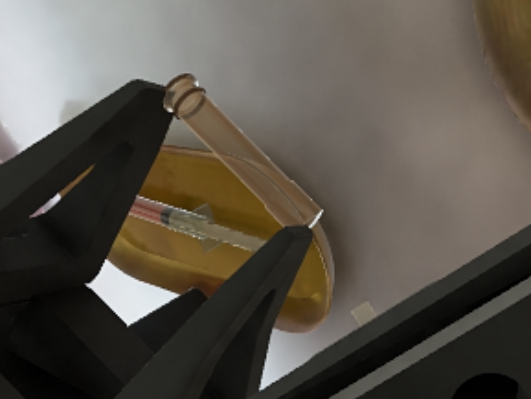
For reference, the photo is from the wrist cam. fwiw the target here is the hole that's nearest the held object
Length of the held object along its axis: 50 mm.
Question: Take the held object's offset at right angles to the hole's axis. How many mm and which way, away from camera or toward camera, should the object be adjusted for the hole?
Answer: 9.9 mm away from the camera.
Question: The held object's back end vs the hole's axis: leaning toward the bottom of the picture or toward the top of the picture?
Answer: Down
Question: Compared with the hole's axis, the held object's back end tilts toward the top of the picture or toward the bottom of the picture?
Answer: Down
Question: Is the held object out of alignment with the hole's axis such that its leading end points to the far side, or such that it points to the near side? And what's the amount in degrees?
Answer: Near side, 4°
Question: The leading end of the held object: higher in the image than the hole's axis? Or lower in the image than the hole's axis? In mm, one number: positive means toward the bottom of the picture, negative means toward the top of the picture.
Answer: 5.7
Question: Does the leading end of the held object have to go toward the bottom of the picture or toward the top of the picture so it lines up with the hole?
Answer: Up
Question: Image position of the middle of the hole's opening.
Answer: (307, 223)
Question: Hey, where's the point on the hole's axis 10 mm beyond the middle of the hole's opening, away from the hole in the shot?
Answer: (339, 252)
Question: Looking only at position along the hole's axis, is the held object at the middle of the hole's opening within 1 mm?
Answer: No
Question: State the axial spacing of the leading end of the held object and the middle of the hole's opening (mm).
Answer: 22.0 mm
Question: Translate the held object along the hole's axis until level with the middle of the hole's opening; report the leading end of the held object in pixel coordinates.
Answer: (283, 235)
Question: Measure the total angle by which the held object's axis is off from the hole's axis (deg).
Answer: 16°
